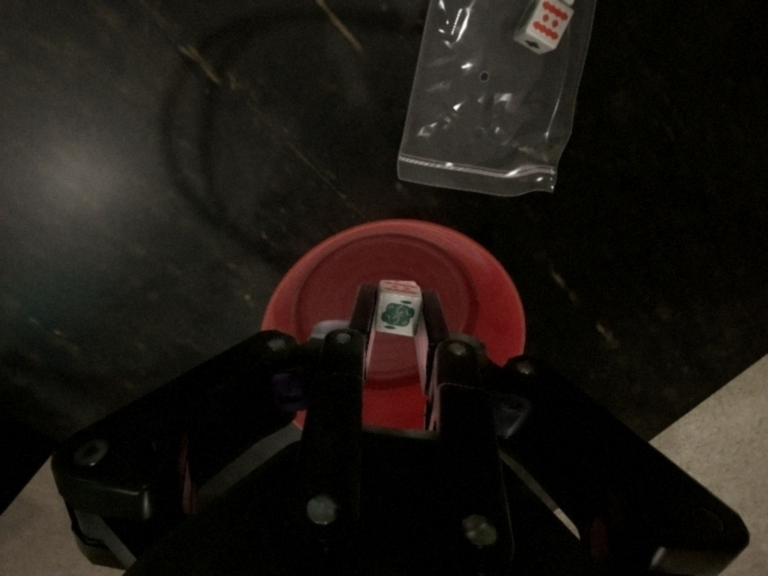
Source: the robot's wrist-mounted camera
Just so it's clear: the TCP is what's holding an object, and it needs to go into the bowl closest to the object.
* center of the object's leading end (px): (397, 300)
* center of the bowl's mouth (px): (396, 352)
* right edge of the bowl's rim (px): (521, 313)
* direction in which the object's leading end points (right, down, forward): [0.02, -0.28, 0.96]
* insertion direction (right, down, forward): [-0.11, -0.36, 0.92]
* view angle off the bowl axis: 31°
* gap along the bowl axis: 7.8 mm
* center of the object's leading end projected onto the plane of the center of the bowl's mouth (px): (394, 293)
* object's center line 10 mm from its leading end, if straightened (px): (401, 311)
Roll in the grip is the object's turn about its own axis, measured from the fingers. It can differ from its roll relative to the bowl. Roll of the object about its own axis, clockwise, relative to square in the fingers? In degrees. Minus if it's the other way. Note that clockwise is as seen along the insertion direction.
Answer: +1
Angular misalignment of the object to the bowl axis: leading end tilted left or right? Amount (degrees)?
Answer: 6° right
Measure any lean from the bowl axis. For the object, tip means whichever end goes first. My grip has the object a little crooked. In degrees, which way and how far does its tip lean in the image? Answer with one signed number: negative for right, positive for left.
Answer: -6°
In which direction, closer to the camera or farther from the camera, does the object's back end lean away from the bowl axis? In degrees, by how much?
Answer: 7° closer
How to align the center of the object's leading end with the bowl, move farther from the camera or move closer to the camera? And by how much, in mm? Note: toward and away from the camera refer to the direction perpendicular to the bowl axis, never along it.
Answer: 27.7 mm farther
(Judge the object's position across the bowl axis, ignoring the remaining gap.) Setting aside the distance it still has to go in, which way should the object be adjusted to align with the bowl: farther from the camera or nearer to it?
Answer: Farther
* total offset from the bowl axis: 28.6 mm
